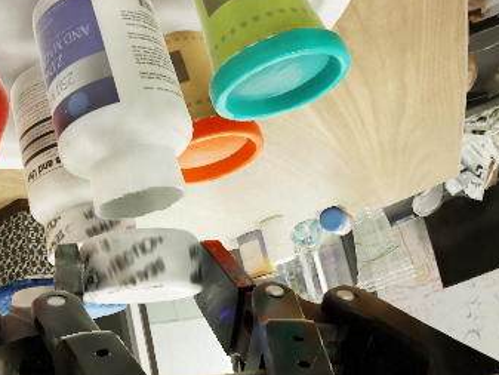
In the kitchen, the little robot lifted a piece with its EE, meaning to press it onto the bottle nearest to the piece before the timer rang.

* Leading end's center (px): (138,241)
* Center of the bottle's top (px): (141,204)
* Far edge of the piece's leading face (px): (141,253)
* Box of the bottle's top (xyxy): [95, 185, 187, 220]
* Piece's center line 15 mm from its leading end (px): (141,288)
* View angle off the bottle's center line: 74°
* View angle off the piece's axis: 77°
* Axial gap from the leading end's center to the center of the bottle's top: 11.5 mm
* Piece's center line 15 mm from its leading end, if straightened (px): (148,287)
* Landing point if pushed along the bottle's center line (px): (131,208)
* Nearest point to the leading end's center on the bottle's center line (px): (149,238)

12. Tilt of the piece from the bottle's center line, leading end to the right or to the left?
Right

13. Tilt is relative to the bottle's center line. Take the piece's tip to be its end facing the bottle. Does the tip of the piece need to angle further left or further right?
Further left

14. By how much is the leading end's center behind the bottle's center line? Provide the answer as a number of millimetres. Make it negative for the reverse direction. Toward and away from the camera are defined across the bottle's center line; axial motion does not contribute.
1.6
